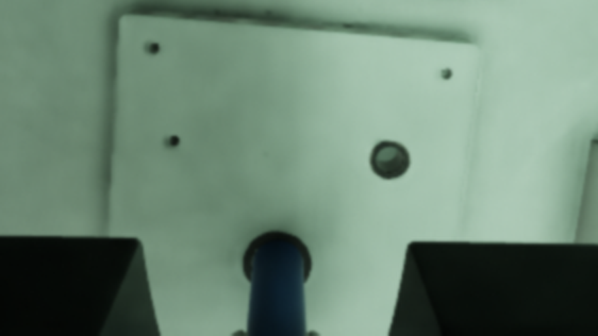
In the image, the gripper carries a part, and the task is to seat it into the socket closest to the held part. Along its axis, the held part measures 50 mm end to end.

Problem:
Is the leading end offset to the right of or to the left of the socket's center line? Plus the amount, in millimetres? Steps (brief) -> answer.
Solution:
Leading end at (277, 261), socket at (277, 264)
Gap along the axis ≈ 1.7 mm
Pushed straight in, it lands at (278, 258)
Its miss has a component of 0.5 px to the right
Scale that way ≈ 3.11 px/mm
Offset = 0.5 / 3.11 = 0.2 mm
Final answer: right, 0.2 mm
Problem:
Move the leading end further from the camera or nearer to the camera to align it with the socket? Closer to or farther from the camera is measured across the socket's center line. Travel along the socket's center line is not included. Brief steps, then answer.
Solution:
Leading end at (277, 261), socket at (277, 264)
Gap along the axis ≈ 1.7 mm
Pushed straight in, it lands at (278, 258)
Its miss has a component of 5.7 px nearer to the camera
Scale that way ≈ 2.9 px/mm
Offset = 5.7 / 2.9 = 2.0 mm
Final answer: further
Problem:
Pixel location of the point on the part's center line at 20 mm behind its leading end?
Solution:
(277, 304)
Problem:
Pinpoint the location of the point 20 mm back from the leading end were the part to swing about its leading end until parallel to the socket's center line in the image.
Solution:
(277, 304)
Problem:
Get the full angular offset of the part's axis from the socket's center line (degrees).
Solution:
0°
